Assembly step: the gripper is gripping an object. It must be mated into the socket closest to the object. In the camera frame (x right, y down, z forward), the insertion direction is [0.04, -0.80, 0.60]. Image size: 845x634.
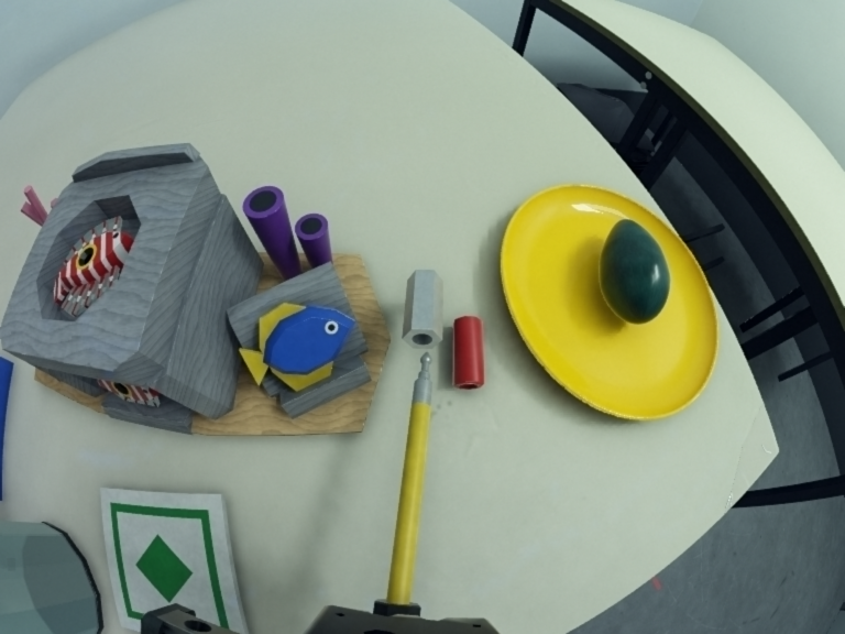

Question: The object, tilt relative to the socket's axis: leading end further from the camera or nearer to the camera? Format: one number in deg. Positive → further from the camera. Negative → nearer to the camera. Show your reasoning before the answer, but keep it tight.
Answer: Leading end at (426, 352)
50 mm back along its center line: (416, 446)
If it were straight, that would be at (422, 447)
The difference has a component of 0.6 px nearer to the camera
At about 0.63 px/mm, that's 0.6 / 0.63 = 1.0 mm
Its tail end leans asin(1.0 / 50) = 1° that way, so its leading end points further from the camera
Answer: +1
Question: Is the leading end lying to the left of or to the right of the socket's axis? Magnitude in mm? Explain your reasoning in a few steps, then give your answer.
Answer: Leading end at (426, 352), socket at (422, 339)
Gap along the axis ≈ 6.2 mm
Pushed straight in, it lands at (427, 342)
Its miss has a component of 5.3 px to the right
Scale that way ≈ 1.94 px/mm
Offset = 5.3 / 1.94 = 2.7 mm
Answer: 2.7 mm right
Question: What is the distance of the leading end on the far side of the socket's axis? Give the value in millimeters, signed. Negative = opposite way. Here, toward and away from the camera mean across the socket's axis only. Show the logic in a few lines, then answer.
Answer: Leading end at (426, 352), socket at (422, 339)
Gap along the axis ≈ 6.2 mm
Pushed straight in, it lands at (427, 342)
Its miss has a component of 2.8 px further from the camera
Scale that way ≈ 1.07 px/mm
Offset = 2.8 / 1.07 = 2.6 mm
Answer: +2.6
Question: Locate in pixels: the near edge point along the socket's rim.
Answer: (422, 333)
